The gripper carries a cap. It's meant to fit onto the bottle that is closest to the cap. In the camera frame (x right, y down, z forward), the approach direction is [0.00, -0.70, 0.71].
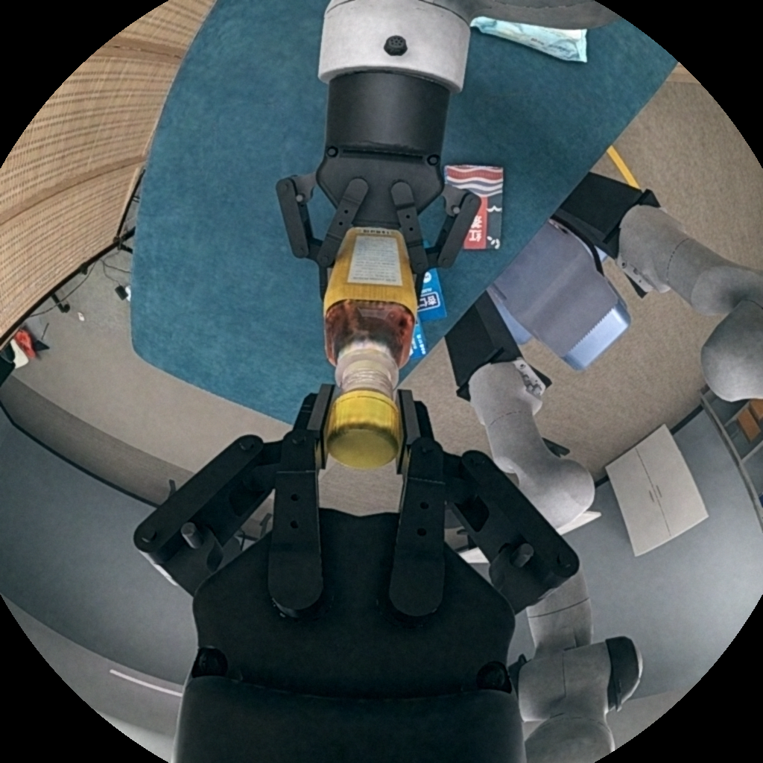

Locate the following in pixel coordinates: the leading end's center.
[364, 413]
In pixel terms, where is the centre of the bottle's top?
[365, 405]
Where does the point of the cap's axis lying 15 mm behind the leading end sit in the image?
[363, 439]
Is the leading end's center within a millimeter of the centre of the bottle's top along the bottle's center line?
no
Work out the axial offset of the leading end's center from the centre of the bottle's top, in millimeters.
6.8
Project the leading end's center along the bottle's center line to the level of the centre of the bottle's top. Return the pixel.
[365, 402]
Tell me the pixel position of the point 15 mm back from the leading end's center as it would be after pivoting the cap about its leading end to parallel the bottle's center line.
[363, 440]
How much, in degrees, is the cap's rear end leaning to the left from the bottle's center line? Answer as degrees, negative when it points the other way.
1
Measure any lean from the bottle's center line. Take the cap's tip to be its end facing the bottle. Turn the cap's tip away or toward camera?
toward
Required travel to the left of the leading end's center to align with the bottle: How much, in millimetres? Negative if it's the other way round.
-0.2
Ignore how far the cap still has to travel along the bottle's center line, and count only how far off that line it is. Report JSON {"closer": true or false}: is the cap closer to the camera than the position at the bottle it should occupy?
{"closer": true}
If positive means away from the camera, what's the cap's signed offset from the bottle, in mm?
-2.0 mm
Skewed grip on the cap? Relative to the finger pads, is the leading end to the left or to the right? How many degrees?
0°
